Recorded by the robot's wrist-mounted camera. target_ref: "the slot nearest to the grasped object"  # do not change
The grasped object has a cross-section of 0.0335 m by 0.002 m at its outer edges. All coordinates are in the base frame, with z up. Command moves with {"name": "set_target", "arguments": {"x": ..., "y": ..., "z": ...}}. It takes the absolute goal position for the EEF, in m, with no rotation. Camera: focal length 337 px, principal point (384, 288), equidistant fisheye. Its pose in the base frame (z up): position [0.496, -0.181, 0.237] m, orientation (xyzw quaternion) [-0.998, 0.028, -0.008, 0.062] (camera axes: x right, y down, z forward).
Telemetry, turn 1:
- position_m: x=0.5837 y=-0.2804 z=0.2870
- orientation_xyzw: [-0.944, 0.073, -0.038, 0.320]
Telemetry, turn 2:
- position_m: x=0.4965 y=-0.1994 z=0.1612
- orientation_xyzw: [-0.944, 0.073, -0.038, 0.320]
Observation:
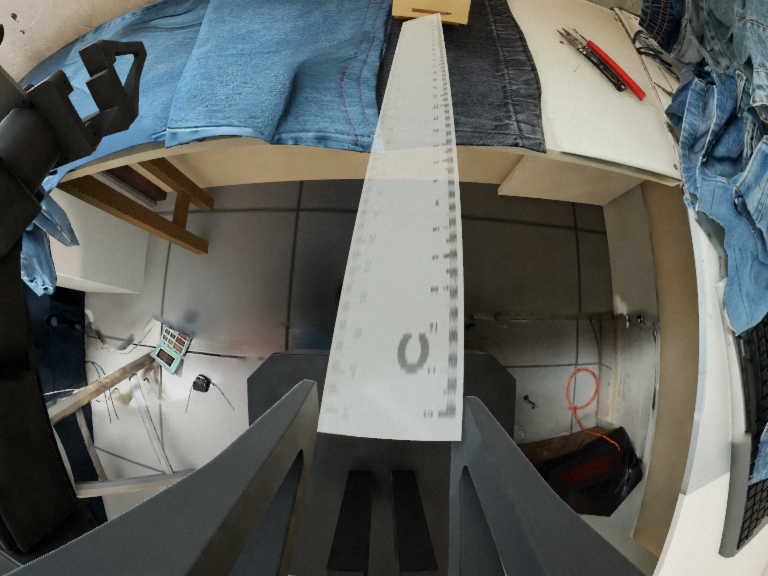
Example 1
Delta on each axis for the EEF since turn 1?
x=-0.0872 y=0.0810 z=-0.1258
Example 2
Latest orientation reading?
[-0.944, 0.073, -0.038, 0.320]
